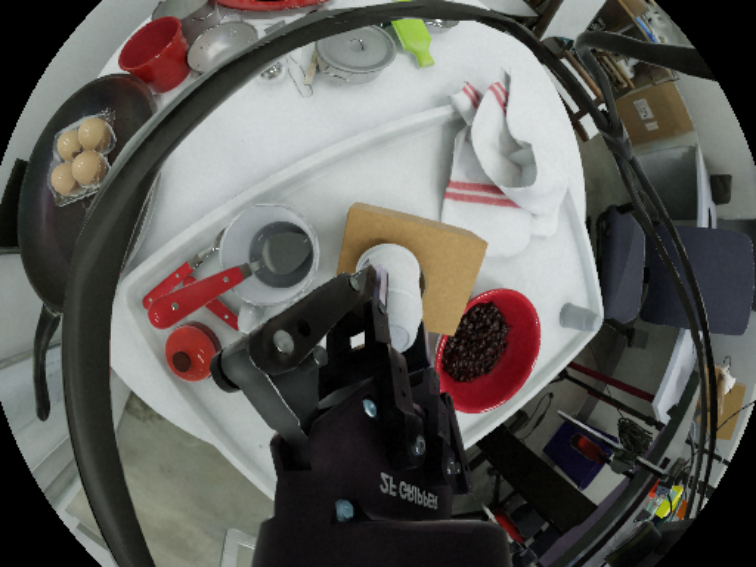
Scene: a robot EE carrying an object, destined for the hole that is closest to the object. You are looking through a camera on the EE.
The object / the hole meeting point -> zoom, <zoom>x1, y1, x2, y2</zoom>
<zoom>260, 160, 480, 380</zoom>
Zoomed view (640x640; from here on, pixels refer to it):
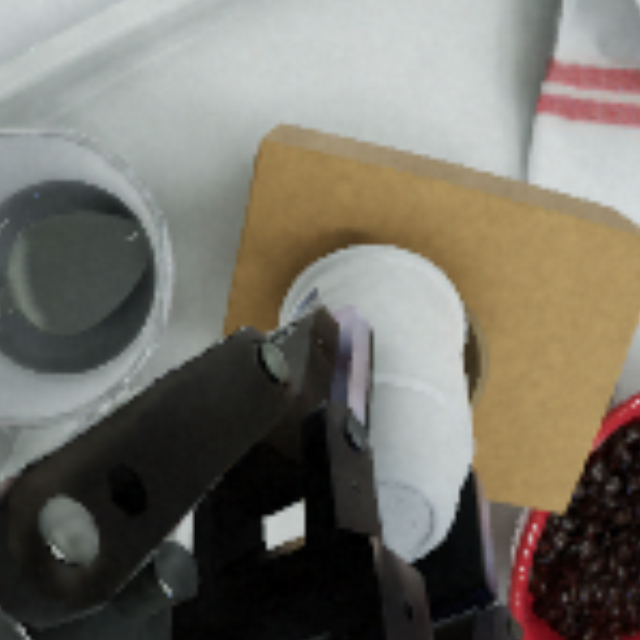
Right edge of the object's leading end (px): [464, 323]
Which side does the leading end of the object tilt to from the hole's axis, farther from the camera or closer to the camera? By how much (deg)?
9° closer
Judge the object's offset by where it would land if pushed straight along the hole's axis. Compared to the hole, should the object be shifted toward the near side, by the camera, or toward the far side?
Toward the far side, 14.1 mm.
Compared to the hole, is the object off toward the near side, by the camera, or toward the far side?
Toward the near side, 14.1 mm.
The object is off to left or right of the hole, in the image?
Left
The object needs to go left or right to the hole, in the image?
Right
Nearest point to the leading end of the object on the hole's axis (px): [390, 379]
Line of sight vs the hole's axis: 23°
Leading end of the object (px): [372, 329]
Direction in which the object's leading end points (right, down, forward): [0.01, -0.51, 0.86]
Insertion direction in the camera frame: [0.02, -0.38, 0.93]
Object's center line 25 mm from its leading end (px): [374, 381]
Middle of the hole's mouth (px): [389, 367]
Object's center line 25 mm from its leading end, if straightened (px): [373, 367]
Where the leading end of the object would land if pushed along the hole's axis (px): [372, 318]
